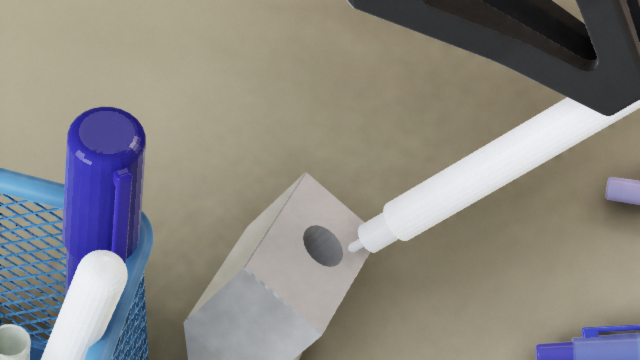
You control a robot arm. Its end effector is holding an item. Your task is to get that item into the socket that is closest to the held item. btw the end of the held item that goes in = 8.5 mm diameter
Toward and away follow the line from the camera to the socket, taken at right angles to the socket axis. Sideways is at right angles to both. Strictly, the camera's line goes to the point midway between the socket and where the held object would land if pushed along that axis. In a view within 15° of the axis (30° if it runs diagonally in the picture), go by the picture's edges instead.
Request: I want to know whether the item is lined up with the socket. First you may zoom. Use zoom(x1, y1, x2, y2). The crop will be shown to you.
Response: zoom(270, 170, 440, 340)
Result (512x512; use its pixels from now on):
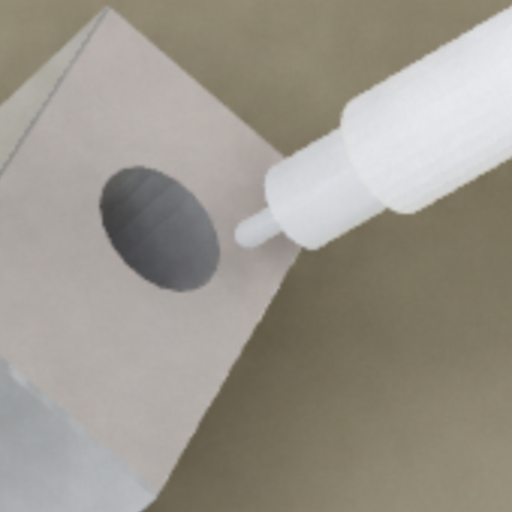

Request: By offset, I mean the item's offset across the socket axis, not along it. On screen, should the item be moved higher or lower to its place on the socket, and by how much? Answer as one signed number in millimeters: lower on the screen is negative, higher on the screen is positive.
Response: +5.6 mm

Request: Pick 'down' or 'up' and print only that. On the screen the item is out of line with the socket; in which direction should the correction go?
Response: up

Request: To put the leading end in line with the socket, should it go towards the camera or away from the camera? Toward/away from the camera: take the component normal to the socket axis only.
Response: Towards

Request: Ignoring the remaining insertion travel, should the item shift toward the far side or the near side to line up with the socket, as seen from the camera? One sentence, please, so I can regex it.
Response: It should shift toward the near side.

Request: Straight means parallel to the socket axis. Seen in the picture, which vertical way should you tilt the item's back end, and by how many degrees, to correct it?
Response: Up, 10°

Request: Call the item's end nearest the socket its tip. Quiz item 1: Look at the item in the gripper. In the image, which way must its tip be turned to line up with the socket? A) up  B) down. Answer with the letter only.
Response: B

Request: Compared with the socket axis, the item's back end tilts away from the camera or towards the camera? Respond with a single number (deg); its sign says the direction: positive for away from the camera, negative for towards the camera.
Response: 10

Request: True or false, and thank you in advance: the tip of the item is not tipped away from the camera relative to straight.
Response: True
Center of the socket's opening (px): (160, 228)
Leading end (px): (238, 240)
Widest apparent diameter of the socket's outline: 144 px
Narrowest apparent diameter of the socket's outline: 95 px
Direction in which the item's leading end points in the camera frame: [-0.74, 0.45, 0.51]
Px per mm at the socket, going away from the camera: 7.2
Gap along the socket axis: 2.0 mm
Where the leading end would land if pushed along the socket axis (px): (226, 250)
